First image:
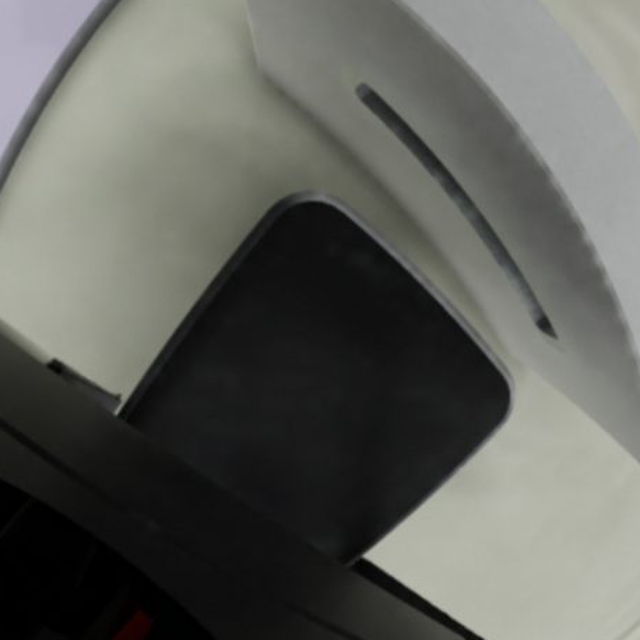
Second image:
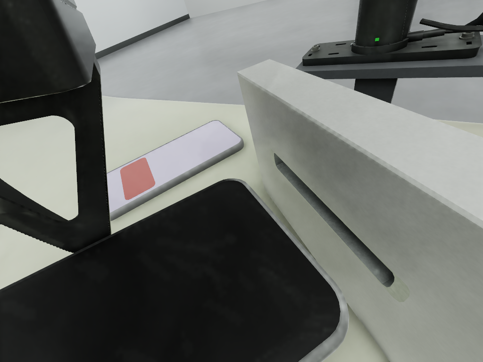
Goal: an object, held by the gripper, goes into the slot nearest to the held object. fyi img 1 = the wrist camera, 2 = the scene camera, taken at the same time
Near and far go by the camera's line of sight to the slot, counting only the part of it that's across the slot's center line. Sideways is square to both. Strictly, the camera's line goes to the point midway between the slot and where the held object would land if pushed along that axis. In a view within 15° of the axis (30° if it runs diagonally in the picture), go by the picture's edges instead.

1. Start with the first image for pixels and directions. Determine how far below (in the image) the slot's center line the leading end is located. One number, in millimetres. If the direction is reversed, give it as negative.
+7.0

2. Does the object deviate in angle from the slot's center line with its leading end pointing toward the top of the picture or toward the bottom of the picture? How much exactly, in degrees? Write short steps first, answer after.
Leading end at [434, 287]
50 mm back along its center line: [291, 443]
If it were straight, that would be at [275, 423]
The difference has a component of 24.9 px toward the bottom of the picture
At about 4.1 px/mm, that's 24.9 / 4.1 = 6.1 mm
Its rear end leans asin(6.1 / 50) = 7° that way, so its leading end points toward the top of the picture
So: Up, 7 deg
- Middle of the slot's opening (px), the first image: [471, 213]
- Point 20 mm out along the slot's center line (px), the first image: [411, 265]
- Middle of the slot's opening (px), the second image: [316, 203]
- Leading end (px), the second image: [283, 227]
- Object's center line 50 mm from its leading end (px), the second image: [163, 299]
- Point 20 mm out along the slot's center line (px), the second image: [276, 223]
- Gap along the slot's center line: 19.6 mm
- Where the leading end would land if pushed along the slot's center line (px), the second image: [325, 206]
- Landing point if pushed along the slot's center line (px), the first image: [494, 235]

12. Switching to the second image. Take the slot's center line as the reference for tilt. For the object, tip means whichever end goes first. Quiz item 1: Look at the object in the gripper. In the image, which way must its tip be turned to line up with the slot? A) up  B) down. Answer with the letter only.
B

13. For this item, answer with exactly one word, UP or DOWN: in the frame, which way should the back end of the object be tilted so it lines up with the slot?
UP

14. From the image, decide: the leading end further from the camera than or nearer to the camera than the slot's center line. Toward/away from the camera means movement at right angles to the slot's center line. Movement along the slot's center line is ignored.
Nearer
